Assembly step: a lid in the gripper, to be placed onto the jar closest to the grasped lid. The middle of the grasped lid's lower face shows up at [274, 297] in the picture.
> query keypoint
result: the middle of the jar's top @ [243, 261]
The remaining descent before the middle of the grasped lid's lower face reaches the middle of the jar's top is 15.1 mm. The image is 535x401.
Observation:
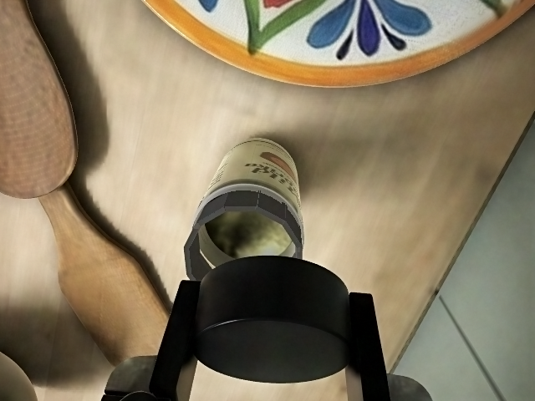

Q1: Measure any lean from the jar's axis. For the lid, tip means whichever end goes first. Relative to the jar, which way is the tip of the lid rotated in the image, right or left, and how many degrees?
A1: Left, 2 degrees
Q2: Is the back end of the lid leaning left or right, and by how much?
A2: Right, 2°
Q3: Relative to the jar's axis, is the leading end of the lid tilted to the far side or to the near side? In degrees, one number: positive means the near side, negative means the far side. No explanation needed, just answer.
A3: 27
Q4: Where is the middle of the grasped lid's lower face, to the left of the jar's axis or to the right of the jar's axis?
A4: Right
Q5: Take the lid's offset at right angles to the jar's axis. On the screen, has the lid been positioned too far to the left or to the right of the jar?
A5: It has been positioned too far to the right.
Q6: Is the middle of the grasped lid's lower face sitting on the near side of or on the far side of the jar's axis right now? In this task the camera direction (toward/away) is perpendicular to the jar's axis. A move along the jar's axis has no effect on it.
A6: Far side
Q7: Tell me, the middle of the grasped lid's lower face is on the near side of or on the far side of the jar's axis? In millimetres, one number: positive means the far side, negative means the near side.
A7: 3.8
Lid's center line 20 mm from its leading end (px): [272, 356]
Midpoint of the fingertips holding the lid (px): [275, 297]
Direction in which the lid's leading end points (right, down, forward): [0.04, -0.74, 0.67]
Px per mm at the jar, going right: 2.7
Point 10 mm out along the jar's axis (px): [240, 275]
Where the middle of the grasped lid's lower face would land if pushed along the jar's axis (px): [274, 274]
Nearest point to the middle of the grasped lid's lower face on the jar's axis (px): [238, 283]
